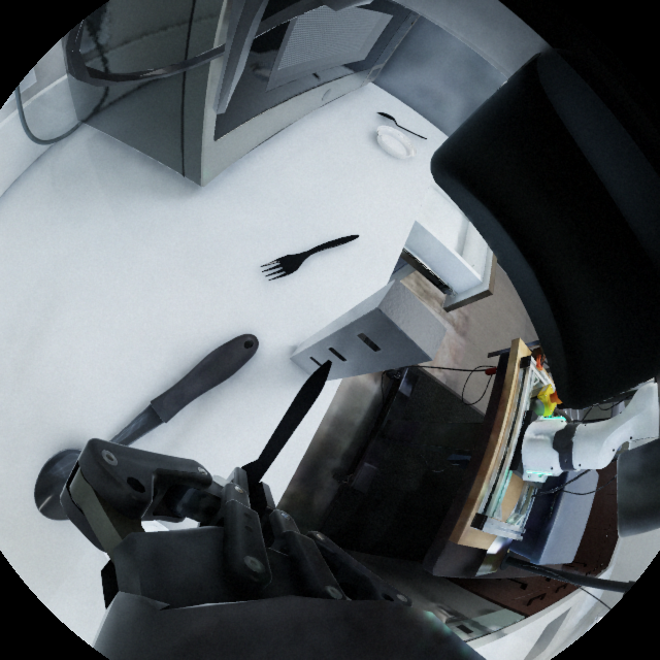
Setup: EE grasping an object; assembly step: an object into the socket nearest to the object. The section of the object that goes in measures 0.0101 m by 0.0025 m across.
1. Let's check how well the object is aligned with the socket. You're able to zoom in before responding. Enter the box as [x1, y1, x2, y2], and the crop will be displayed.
[270, 320, 380, 430]
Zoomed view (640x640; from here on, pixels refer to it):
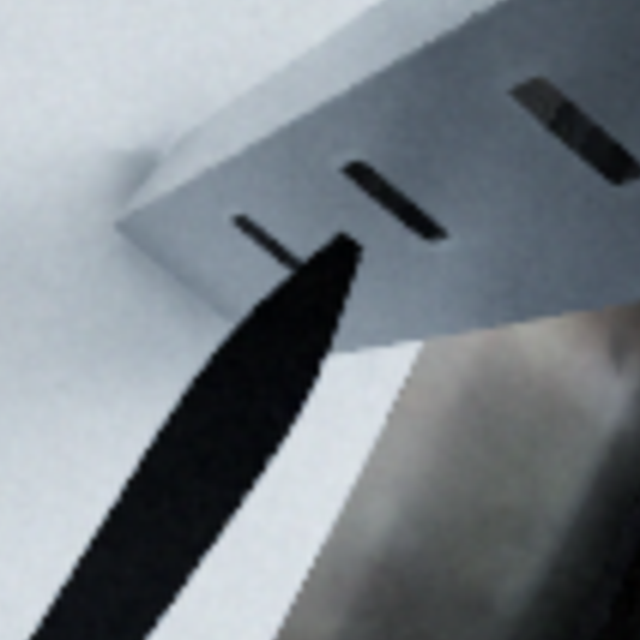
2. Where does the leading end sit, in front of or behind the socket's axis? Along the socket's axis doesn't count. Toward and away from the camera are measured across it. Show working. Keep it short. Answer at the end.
Leading end at x=350, y=241, socket at x=394, y=202
Gap along the axis ≈ 5.1 mm
Pushed straight in, it lands at x=371, y=210
Its miss has a component of 20.0 px away from the viewer
Scale that way ≈ 2.81 px/mm
Offset = 20.0 / 2.81 = 7.1 mm
Answer: behind
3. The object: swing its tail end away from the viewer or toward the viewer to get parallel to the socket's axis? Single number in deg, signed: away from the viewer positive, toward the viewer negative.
12
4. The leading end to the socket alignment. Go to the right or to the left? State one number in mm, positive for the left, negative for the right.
-1.7
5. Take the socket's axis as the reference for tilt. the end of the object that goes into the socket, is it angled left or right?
left
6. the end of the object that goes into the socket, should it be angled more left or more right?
right
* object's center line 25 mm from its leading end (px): x=254, y=390
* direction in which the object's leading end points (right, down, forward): [0.46, -0.66, 0.59]
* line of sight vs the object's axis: 59°
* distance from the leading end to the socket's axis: 7.3 mm
